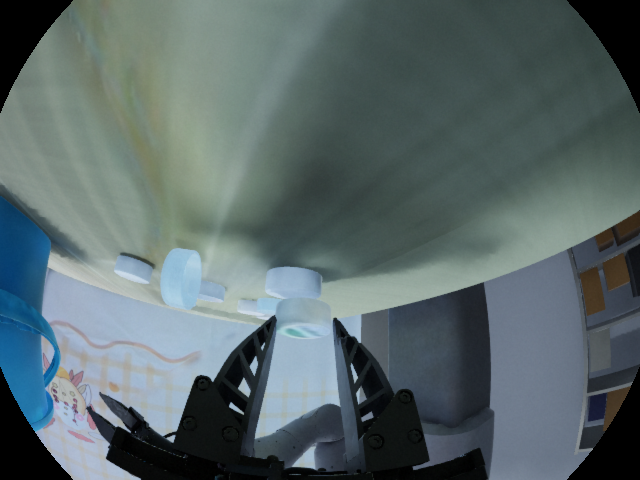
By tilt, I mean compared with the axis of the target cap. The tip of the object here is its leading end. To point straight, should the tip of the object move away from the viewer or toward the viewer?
toward

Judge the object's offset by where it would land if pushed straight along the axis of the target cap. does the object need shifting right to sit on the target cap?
no

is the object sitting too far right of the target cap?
yes
